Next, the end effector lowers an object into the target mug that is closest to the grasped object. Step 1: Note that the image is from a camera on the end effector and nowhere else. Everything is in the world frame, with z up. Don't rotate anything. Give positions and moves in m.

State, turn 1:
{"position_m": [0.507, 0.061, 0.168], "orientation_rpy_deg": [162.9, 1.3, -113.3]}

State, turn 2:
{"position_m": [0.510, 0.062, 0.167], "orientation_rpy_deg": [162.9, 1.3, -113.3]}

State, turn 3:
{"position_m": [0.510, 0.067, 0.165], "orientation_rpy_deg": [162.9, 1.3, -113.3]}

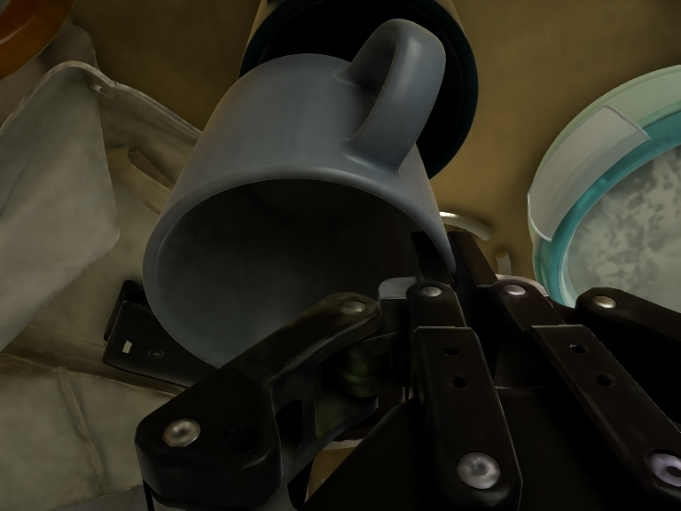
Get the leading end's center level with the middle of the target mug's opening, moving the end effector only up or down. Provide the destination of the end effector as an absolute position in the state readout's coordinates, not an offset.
[0.510, 0.067, 0.157]

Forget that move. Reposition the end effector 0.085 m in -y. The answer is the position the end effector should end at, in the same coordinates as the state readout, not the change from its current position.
[0.510, -0.018, 0.165]

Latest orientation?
[162.9, 1.3, -113.3]
